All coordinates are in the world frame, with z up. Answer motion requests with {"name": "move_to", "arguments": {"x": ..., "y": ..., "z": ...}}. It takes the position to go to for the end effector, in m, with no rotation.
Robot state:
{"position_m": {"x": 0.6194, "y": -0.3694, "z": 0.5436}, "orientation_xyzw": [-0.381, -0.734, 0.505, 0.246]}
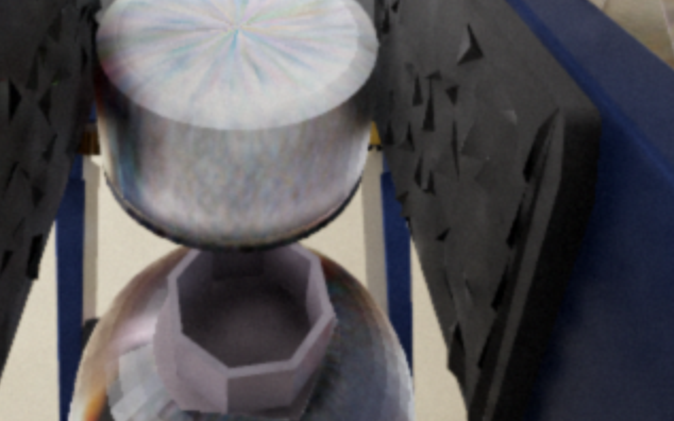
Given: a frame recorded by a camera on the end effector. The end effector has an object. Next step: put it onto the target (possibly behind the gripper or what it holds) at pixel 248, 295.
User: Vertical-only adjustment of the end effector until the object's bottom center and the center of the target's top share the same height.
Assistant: {"name": "move_to", "arguments": {"x": 0.6194, "y": -0.3694, "z": 0.5065}}

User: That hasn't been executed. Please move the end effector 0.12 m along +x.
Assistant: {"name": "move_to", "arguments": {"x": 0.7394, "y": -0.3694, "z": 0.5436}}
